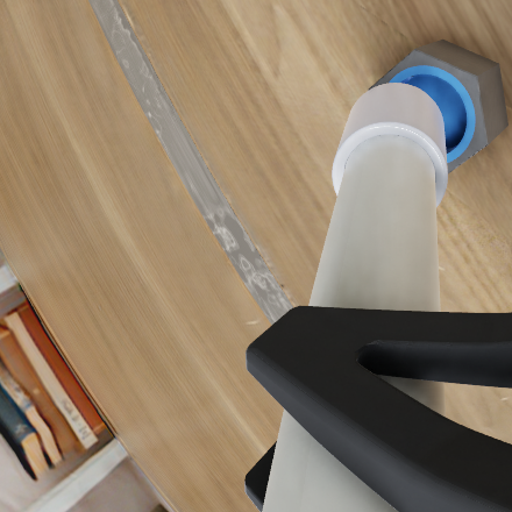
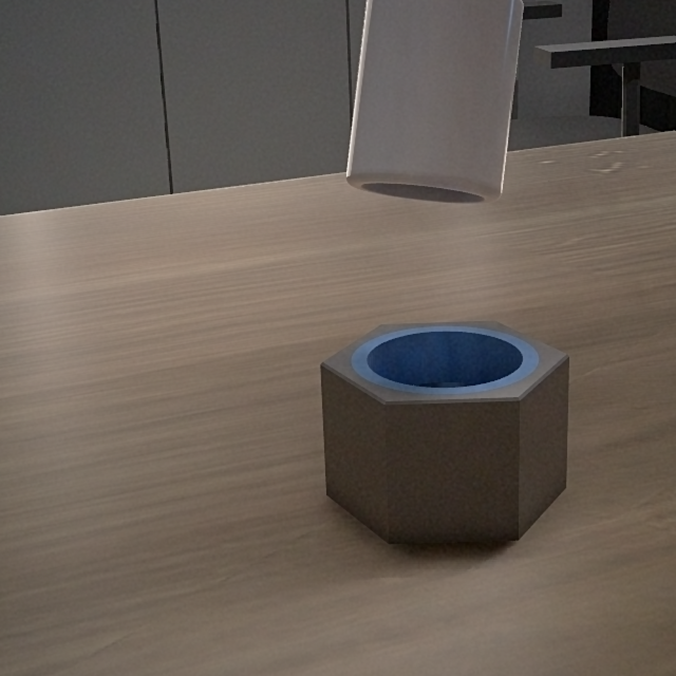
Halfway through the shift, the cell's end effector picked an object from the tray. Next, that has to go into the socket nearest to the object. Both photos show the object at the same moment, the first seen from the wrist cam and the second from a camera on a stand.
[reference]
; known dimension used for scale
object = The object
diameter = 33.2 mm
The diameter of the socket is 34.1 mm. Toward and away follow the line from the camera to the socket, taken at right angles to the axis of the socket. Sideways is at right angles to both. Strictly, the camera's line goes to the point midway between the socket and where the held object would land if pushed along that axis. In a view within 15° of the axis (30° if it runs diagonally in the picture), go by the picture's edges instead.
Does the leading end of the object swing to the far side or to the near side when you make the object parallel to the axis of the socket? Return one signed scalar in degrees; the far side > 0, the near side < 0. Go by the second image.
21
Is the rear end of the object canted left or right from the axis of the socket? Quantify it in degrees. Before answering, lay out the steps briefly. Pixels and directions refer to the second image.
Leading end at [422, 193]
30 mm back along its center line: [438, 52]
If it were straight, that would be at [420, 50]
The difference has a component of 18.6 px right
At about 4.81 px/mm, that's 18.6 / 4.81 = 3.9 mm
Its rear end leans asin(3.9 / 30) = 7° that way, so its leading end points left
Answer: right, 7°
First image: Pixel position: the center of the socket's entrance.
[426, 116]
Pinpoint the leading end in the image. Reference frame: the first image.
[395, 128]
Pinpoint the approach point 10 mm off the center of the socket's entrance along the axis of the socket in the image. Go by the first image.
[416, 122]
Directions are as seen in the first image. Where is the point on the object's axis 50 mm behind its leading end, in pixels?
[388, 190]
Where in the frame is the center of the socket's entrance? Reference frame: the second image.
[444, 357]
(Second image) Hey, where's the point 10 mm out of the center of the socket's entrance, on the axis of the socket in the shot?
[444, 314]
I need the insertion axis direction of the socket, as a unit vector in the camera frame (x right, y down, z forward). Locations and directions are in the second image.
[0.04, 0.94, 0.35]
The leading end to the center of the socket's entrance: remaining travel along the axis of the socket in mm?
36.2 mm
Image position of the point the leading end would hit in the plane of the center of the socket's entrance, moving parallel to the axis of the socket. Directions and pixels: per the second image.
[425, 352]
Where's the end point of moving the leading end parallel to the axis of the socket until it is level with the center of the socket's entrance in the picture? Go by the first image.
[433, 105]
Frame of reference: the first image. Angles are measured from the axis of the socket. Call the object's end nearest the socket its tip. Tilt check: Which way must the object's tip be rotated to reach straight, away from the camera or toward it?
The tip must be rotated 15° toward the camera.
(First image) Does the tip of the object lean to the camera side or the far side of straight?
It leans to the far side, by 15°.
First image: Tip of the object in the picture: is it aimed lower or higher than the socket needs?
higher
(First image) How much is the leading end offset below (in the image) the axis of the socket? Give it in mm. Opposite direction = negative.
-2.2
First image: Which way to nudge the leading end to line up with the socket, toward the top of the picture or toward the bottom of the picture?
down
